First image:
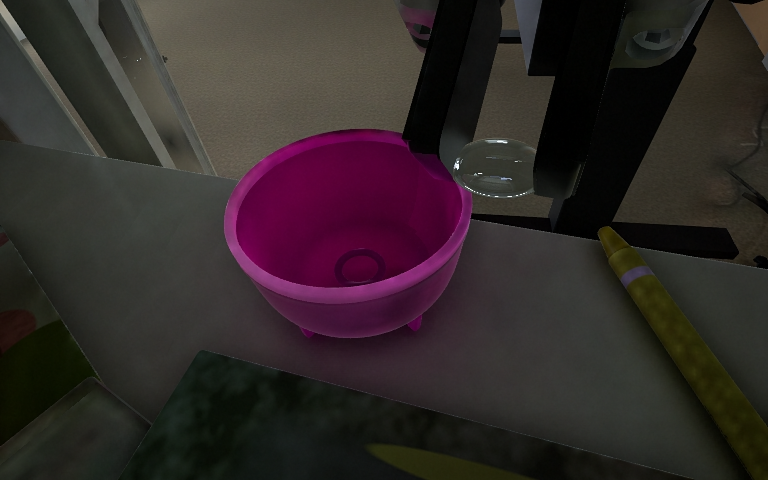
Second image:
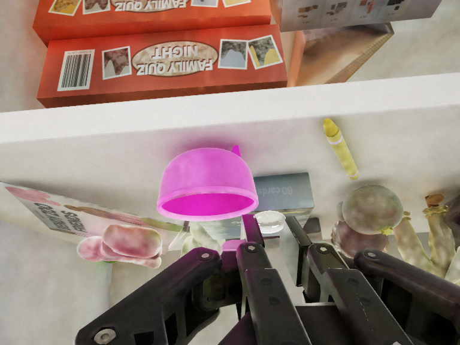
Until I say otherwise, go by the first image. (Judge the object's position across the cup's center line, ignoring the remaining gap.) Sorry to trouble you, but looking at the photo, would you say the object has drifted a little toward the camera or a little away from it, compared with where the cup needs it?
toward
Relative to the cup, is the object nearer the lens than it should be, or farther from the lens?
Nearer
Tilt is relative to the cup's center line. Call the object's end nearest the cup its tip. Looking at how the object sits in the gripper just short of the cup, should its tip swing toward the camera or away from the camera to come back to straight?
Its tip should swing 13° away from the camera.
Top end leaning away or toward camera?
away
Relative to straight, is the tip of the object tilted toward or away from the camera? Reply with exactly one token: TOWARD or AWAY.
TOWARD
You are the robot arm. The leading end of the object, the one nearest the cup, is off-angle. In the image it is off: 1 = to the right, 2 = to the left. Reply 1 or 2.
2
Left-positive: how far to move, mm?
33 mm
